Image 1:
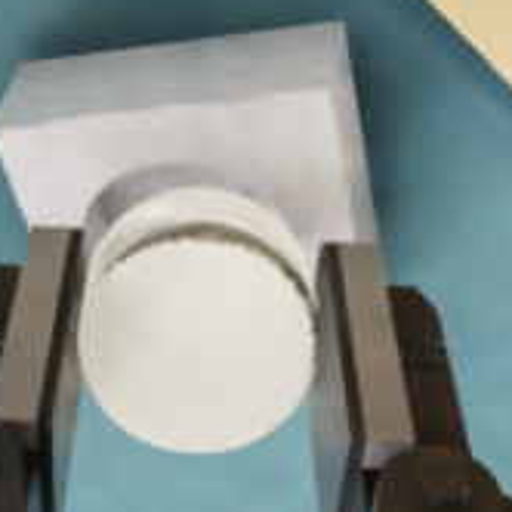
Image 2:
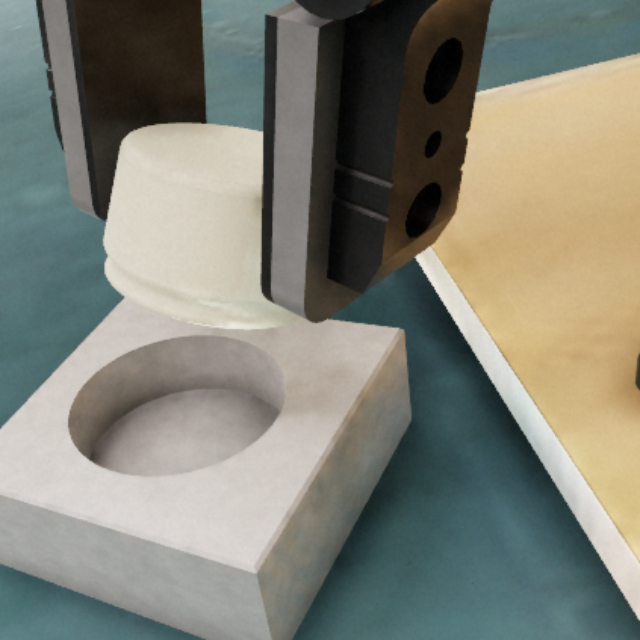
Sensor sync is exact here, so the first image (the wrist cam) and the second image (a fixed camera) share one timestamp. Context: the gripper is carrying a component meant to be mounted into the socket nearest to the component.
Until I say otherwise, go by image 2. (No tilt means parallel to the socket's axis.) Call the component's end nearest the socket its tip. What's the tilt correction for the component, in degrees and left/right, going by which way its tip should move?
21° right
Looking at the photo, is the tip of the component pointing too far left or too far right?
It's pointing too far left.
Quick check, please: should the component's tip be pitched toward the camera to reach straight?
No
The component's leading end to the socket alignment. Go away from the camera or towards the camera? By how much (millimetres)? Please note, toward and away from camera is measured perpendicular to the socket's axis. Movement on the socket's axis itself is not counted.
2 mm towards
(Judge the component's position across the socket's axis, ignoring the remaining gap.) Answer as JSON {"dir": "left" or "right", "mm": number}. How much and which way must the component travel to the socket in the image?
{"dir": "left", "mm": 9}
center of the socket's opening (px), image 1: (188, 252)
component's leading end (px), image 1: (198, 292)
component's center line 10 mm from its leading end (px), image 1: (198, 321)
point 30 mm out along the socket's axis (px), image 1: (150, 394)
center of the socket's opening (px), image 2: (174, 399)
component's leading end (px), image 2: (209, 282)
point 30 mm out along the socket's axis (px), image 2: (128, 227)
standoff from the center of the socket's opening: 18 mm
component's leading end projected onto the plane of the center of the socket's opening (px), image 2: (230, 379)
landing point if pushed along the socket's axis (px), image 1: (217, 214)
